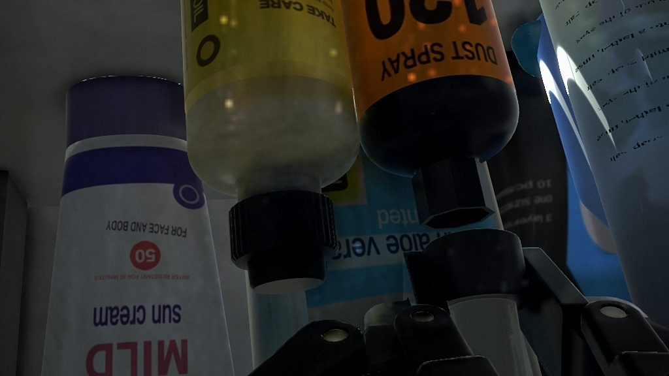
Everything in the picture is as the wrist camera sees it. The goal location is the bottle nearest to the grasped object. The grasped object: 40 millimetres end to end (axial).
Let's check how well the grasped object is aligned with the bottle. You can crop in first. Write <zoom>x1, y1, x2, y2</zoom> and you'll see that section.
<zoom>380, 140, 610, 370</zoom>
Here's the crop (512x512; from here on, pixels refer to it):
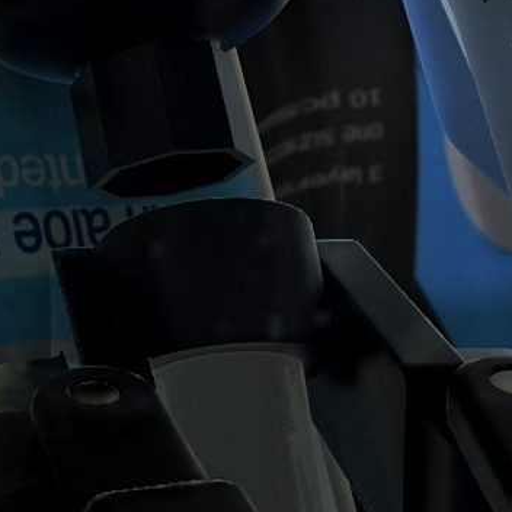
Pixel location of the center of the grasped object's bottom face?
[201, 236]
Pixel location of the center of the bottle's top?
[171, 176]
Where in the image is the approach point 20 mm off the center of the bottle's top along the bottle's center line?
[205, 333]
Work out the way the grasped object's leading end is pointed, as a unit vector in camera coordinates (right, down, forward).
[-0.04, -0.89, 0.46]
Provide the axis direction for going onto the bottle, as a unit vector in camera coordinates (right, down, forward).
[-0.13, -0.93, 0.35]
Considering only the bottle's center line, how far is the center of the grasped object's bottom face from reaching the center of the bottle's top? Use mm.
8.2 mm
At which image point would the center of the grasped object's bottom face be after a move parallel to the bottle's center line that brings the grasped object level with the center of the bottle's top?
[188, 173]
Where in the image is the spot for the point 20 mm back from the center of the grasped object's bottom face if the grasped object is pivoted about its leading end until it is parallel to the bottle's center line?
[237, 399]
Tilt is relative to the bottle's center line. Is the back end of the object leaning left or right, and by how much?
Left, 3°
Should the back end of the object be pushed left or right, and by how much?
Right, 3°
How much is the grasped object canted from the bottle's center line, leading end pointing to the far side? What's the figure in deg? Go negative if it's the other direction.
7
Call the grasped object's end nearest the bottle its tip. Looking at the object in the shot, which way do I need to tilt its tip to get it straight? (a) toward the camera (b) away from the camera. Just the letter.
a
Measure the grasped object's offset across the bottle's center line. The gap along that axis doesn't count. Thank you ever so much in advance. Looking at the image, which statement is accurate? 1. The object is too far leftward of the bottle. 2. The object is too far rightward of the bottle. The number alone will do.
2
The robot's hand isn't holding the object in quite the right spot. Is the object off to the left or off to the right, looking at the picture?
It's off to the right.
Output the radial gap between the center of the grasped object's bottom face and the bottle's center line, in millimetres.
2.0
